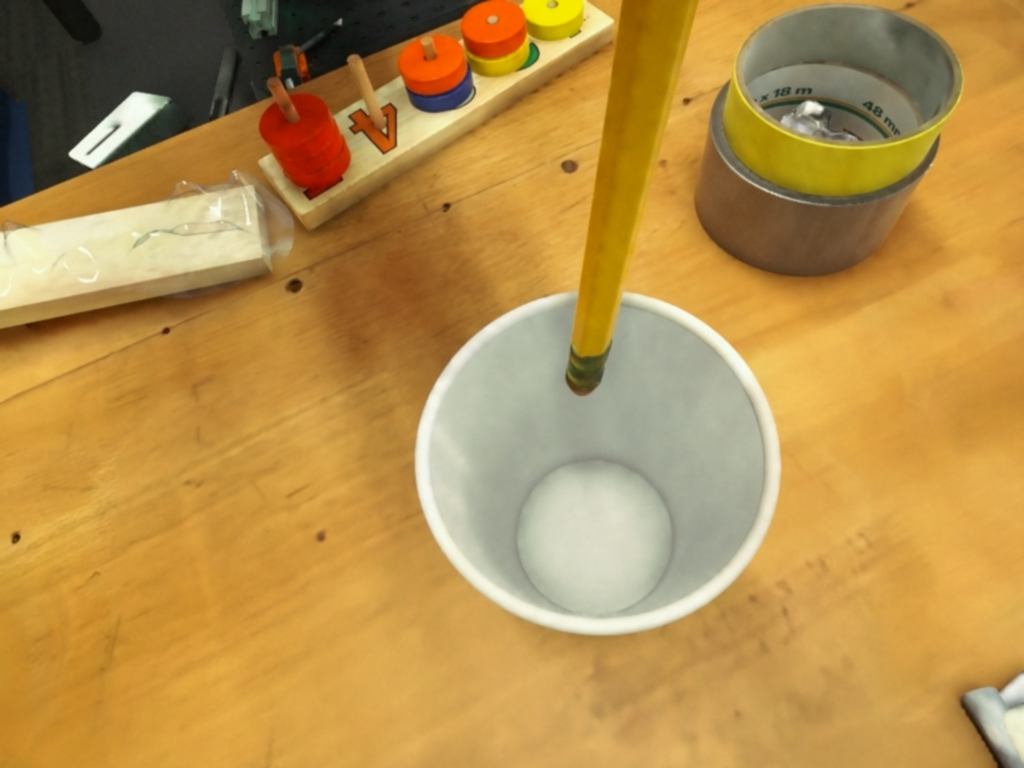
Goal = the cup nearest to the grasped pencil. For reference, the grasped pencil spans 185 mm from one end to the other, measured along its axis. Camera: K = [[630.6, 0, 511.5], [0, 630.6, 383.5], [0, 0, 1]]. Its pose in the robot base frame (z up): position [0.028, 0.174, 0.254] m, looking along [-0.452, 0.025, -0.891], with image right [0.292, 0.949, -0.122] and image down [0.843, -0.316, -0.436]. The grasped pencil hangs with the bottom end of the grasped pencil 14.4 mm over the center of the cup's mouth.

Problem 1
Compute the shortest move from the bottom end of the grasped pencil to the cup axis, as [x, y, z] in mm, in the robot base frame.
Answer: [8.0, -1.3, 0.0]
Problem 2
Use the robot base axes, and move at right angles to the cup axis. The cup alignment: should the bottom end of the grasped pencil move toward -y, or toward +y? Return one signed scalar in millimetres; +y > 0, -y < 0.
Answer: -1.3
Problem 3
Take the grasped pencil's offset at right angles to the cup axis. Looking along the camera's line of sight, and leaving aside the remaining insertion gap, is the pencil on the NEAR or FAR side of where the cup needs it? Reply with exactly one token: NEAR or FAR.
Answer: FAR
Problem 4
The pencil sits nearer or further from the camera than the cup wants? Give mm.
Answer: Further, 8.0 mm.
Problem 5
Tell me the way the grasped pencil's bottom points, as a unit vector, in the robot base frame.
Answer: [-0.01, -0.12, -0.99]
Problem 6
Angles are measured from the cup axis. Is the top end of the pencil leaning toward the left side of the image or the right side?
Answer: Right side
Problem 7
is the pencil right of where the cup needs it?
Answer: no
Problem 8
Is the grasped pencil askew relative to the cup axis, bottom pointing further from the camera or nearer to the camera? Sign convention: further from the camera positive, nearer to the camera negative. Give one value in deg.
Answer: -1
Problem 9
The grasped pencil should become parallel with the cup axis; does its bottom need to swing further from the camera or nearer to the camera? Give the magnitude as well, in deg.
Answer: further, 1°
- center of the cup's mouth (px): [590, 439]
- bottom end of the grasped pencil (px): [583, 384]
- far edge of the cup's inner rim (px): [585, 296]
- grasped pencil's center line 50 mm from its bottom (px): [613, 240]
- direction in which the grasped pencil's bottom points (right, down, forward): [0.00, 0.46, 0.89]
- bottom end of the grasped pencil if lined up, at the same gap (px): [590, 416]
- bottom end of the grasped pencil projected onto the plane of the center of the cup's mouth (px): [584, 409]
